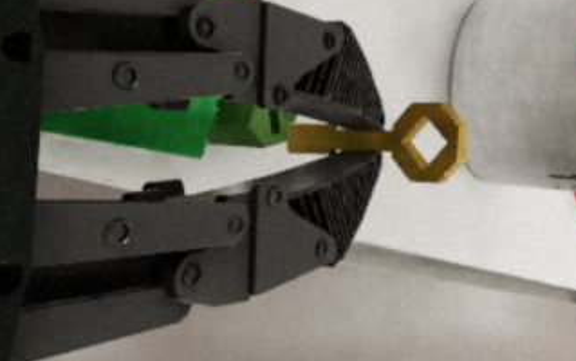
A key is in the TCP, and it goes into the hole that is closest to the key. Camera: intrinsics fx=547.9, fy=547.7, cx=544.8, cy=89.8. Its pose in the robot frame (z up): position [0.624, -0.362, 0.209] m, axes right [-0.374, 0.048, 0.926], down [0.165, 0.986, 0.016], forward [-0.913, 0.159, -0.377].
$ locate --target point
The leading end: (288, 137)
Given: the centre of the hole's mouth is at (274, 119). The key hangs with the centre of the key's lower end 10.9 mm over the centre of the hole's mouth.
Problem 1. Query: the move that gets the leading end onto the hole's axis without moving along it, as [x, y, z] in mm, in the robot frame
[-4.5, -5.7, 0.0]
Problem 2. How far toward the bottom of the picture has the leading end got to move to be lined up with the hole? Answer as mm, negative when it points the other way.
-6.7
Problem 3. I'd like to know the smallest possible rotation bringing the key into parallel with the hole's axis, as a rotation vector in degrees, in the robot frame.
[-2, 0, 0]
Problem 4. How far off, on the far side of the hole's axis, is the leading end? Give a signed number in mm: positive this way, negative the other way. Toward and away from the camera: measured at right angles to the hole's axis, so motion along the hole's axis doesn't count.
-2.8
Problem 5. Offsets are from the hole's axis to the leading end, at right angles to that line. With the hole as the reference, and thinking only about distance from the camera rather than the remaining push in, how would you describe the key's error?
Closer to the camera than the target
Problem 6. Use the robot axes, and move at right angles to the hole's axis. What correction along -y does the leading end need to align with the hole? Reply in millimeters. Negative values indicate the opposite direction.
5.7
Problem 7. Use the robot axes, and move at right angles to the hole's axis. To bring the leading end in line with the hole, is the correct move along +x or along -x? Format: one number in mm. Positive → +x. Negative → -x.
-4.5
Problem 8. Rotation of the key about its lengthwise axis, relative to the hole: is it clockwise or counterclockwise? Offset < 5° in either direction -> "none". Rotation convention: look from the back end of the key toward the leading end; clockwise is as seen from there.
clockwise
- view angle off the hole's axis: 42°
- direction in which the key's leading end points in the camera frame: [-0.92, 0.01, 0.38]
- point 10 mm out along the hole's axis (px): (294, 120)
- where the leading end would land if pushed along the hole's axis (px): (266, 136)
